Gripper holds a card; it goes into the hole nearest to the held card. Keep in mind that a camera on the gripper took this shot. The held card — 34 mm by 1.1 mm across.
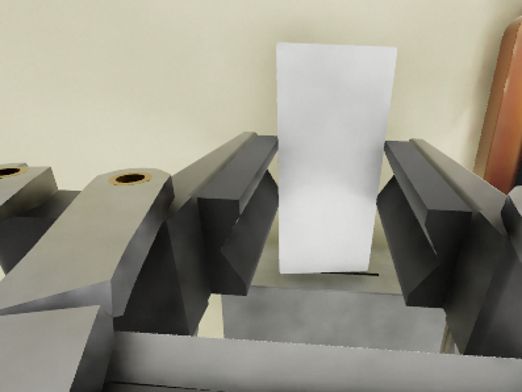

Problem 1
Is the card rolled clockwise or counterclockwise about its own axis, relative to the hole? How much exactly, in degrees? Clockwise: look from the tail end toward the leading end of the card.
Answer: Counterclockwise, 10°
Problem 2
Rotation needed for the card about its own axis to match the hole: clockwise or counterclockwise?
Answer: Clockwise
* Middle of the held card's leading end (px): (324, 271)
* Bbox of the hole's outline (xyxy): [290, 268, 379, 276]
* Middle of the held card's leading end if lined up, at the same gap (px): (334, 266)
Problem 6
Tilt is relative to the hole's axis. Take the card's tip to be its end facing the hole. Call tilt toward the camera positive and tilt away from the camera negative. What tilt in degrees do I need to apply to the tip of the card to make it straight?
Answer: +7°
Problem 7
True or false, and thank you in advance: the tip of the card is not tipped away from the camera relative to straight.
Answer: False
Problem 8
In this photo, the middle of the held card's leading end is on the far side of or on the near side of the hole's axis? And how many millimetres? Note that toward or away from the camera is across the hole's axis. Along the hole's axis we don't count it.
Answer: Near side, 5.7 mm
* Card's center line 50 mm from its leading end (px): (332, 136)
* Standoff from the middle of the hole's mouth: 2.8 mm
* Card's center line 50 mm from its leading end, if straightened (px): (331, 134)
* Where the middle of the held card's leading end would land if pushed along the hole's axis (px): (323, 278)
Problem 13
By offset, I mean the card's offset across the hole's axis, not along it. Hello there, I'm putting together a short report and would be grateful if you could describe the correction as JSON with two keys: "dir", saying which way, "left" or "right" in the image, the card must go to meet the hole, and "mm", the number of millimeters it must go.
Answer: {"dir": "right", "mm": 4.0}
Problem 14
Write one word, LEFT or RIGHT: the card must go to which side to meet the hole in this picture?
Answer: RIGHT
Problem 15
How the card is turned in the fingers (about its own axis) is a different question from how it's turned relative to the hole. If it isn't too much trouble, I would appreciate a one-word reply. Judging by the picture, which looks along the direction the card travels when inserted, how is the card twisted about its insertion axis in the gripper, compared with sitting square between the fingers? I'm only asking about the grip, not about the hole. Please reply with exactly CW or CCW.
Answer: CCW
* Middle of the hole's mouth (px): (334, 272)
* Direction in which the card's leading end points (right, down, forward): [-0.03, 0.88, 0.46]
